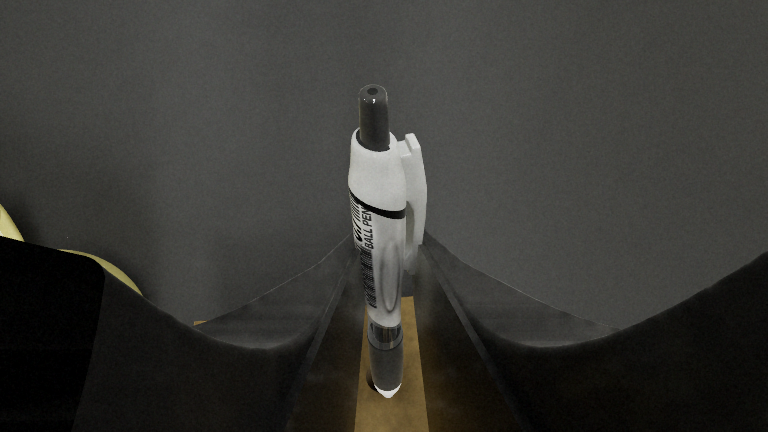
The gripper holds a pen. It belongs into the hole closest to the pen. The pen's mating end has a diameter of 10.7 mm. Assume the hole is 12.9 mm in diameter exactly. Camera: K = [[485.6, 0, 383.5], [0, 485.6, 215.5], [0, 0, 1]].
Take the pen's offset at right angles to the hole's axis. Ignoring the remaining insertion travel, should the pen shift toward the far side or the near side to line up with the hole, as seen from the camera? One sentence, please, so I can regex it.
It should shift toward the far side.
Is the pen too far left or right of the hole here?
right
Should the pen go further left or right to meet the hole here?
left
